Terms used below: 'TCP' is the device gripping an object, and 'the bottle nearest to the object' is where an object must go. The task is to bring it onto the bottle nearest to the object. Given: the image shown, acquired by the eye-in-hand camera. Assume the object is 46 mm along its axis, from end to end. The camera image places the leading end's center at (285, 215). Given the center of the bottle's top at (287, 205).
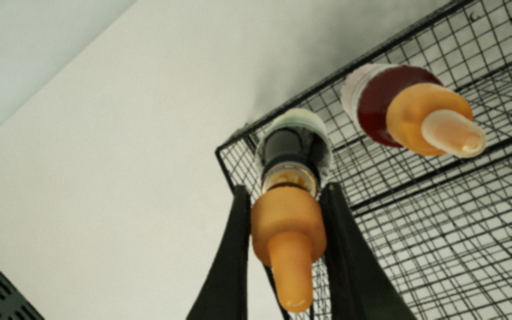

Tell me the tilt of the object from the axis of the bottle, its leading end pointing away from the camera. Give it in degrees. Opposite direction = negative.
-10

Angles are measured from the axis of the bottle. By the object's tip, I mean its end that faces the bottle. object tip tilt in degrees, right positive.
-9

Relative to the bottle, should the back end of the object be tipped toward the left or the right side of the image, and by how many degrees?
Toward the left side, 9 degrees
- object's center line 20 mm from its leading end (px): (289, 248)
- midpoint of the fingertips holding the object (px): (284, 191)
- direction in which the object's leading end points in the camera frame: [0.01, -0.49, 0.87]
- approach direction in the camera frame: [0.17, -0.32, 0.93]
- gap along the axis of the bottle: 9.6 mm
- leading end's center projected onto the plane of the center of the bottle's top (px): (286, 205)
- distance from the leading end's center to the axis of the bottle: 0.5 mm
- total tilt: 14 degrees
